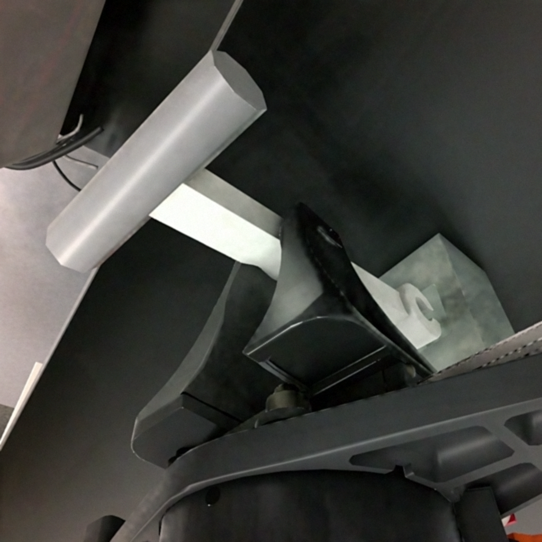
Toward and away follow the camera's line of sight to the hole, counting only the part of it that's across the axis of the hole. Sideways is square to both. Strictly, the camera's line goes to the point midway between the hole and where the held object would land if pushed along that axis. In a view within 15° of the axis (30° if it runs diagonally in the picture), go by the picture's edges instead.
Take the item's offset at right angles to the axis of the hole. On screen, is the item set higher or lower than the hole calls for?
lower

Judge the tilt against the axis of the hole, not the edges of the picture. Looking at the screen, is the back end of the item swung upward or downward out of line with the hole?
downward

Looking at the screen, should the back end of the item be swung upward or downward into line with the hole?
upward

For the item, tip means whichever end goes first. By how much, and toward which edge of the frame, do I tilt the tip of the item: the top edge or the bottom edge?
3° toward the bottom edge

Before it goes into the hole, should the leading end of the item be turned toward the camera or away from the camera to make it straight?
toward

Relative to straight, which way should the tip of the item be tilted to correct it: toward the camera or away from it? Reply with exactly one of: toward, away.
toward

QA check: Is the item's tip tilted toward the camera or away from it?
The tip is tilted 16° away from the camera.

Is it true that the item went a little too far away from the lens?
No

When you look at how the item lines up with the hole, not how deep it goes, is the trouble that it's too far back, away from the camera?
No

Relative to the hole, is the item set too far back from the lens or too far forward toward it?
Too far forward toward the lens, 7.9 mm.
